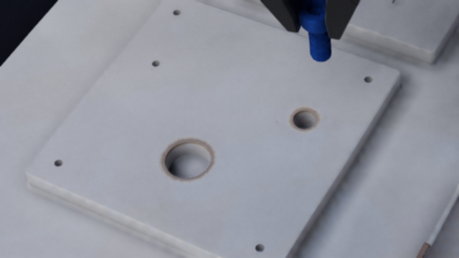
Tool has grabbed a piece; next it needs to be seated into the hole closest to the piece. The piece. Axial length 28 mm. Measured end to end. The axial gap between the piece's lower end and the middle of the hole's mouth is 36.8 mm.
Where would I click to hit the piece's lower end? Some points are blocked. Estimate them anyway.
(320, 53)
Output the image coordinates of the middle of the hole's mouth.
(304, 119)
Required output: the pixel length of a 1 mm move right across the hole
2.5
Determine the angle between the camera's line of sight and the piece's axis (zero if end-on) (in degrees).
36°
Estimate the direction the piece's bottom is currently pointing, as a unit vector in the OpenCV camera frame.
[0.13, 0.54, 0.83]
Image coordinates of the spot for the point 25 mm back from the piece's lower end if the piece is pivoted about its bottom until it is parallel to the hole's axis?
(319, 6)
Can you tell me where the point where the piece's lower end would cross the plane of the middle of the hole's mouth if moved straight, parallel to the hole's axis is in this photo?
(323, 116)
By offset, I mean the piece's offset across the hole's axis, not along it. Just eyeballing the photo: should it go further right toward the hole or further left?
It should go further left.
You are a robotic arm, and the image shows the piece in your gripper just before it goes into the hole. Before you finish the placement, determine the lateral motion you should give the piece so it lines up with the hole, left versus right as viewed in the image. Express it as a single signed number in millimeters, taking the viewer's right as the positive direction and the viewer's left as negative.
-7.3 mm
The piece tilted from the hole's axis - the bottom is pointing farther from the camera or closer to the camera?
Farther
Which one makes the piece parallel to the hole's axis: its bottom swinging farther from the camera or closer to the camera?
Closer
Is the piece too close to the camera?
No.
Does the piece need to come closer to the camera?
Yes.
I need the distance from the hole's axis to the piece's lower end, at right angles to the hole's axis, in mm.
7.4 mm
